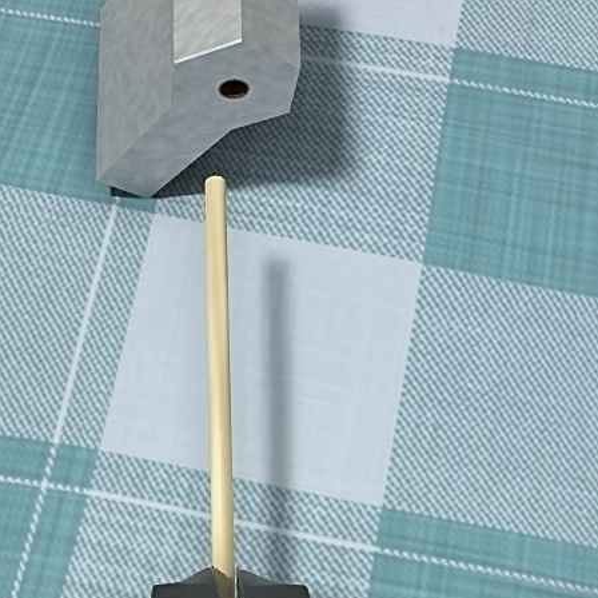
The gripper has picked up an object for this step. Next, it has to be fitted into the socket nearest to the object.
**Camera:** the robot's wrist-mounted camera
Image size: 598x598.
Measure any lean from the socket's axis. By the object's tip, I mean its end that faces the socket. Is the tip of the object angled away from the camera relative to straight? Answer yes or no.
no

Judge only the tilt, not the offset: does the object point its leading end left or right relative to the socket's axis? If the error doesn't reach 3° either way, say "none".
none

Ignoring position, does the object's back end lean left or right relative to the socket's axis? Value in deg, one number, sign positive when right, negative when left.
0

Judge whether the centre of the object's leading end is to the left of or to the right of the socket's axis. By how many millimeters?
left, 4.8 mm

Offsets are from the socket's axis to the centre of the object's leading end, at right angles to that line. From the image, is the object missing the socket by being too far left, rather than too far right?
Yes
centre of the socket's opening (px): [233, 89]
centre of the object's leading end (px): [215, 179]
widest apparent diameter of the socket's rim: 28 px
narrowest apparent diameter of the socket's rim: 17 px
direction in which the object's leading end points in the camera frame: [-0.01, -0.97, 0.23]

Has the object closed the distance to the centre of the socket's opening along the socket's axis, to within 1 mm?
no
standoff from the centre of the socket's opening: 25.1 mm
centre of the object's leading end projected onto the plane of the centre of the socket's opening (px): [214, 92]
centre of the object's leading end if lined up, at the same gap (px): [235, 177]
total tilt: 5°
